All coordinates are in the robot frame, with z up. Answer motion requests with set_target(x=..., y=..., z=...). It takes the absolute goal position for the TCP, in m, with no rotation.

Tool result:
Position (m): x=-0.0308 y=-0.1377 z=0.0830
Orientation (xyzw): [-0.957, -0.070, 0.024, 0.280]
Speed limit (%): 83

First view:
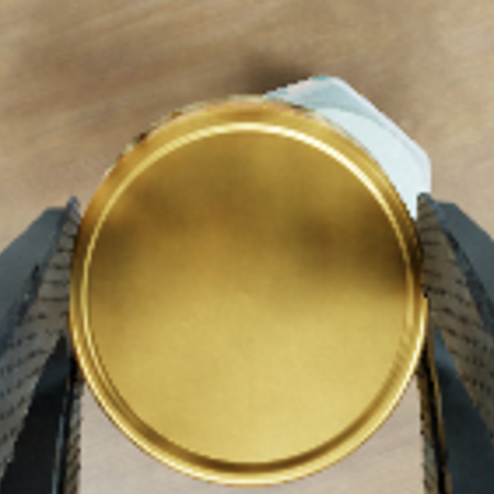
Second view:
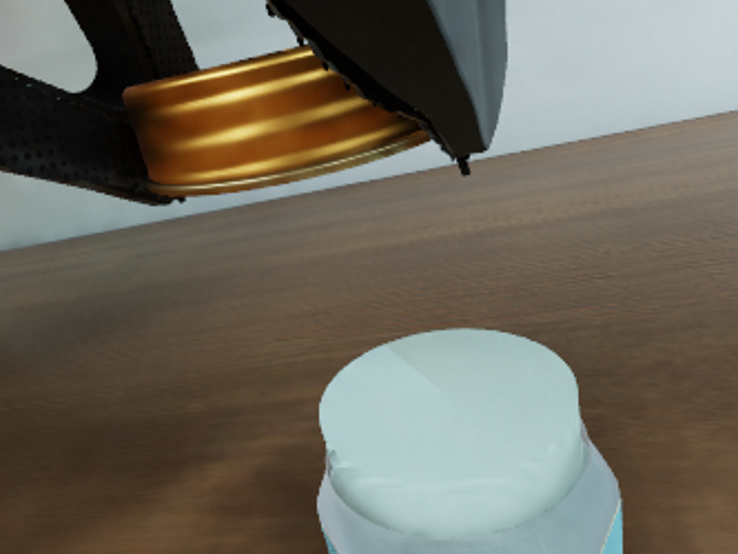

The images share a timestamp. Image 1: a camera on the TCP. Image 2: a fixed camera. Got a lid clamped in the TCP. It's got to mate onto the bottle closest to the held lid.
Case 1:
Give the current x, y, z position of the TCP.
x=-0.0308 y=-0.1377 z=0.0830
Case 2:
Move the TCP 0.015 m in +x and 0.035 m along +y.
set_target(x=-0.0158, y=-0.1027, z=0.0830)
